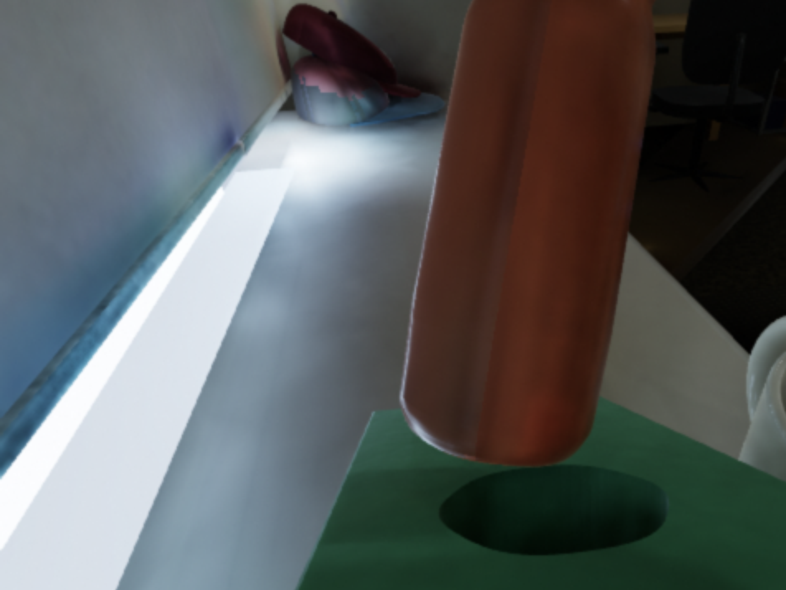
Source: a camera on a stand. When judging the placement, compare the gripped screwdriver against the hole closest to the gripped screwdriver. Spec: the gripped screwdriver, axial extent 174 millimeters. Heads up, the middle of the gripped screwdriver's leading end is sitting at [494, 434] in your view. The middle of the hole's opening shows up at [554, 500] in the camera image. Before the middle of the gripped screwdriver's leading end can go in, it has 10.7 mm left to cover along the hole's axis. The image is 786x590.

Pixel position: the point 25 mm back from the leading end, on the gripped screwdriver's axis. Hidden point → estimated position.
[518, 290]

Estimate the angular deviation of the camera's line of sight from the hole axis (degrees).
69°

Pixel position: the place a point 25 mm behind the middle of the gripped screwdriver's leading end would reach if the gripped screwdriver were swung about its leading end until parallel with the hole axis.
[486, 288]

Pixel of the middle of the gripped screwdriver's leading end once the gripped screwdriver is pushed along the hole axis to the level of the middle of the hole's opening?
[497, 493]

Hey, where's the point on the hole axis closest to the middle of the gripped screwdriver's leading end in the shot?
[551, 437]

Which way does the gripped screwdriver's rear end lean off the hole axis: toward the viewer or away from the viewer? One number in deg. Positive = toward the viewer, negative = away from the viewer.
+5

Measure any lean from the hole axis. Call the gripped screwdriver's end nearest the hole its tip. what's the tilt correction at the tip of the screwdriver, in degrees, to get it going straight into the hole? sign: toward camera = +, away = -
+5°

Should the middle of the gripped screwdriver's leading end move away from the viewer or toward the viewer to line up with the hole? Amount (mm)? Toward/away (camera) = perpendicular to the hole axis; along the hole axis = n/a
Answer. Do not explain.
toward, 4.4 mm

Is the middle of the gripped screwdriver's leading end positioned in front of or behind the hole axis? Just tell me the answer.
behind

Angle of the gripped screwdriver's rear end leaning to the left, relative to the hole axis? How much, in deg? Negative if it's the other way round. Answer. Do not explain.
-12

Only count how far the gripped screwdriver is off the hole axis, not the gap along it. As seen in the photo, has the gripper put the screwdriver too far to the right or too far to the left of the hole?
It has put it too far to the left.

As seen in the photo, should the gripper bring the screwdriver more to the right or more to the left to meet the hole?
It should bring it more to the right.
